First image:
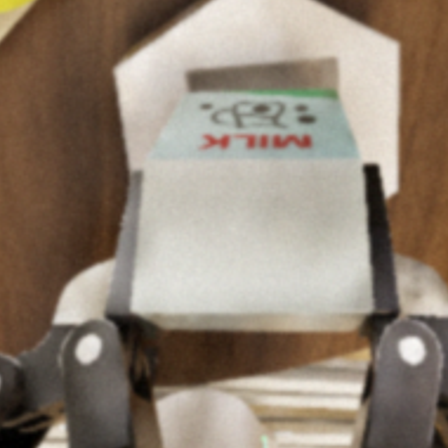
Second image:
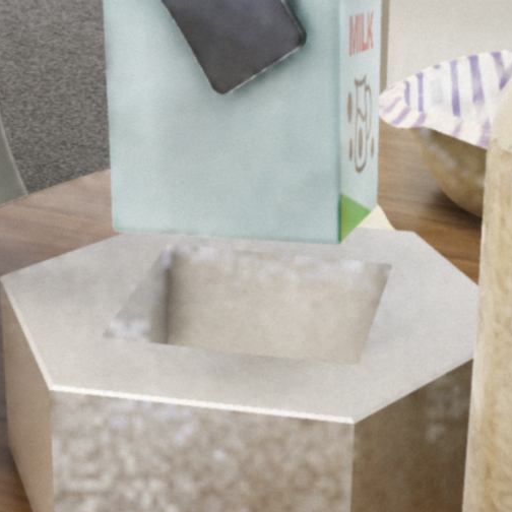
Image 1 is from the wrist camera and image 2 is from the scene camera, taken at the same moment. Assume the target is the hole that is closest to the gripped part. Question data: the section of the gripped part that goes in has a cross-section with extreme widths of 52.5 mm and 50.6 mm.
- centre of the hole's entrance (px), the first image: (267, 135)
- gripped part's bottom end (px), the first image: (262, 157)
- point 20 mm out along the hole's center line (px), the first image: (275, 154)
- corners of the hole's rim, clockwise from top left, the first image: (183, 70), (338, 56), (341, 192), (199, 210)
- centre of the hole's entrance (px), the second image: (254, 299)
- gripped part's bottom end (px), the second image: (250, 223)
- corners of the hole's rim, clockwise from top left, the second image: (167, 243), (392, 263), (358, 365), (98, 338)
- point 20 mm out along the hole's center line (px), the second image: (255, 216)
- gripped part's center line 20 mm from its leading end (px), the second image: (250, 135)
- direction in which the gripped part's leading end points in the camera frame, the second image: [0.01, 0.98, 0.22]
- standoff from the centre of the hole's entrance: 16.8 mm
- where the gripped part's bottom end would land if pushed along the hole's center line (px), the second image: (249, 291)
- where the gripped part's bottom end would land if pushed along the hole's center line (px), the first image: (257, 140)
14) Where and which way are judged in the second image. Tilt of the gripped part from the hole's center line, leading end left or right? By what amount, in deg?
1° right
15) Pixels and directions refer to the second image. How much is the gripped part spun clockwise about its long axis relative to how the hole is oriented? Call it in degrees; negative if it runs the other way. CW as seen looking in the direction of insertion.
1
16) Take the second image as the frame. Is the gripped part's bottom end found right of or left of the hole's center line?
left
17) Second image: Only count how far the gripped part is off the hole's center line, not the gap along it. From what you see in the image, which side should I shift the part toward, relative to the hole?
The right
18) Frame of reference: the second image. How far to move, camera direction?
4.4 mm toward the camera.
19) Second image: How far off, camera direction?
4.4 mm too far from the camera.
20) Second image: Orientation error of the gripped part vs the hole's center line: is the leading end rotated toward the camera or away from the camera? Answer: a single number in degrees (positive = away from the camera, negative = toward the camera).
-10
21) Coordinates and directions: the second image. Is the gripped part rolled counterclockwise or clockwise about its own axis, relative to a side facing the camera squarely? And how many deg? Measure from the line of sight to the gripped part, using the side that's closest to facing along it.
13° clockwise
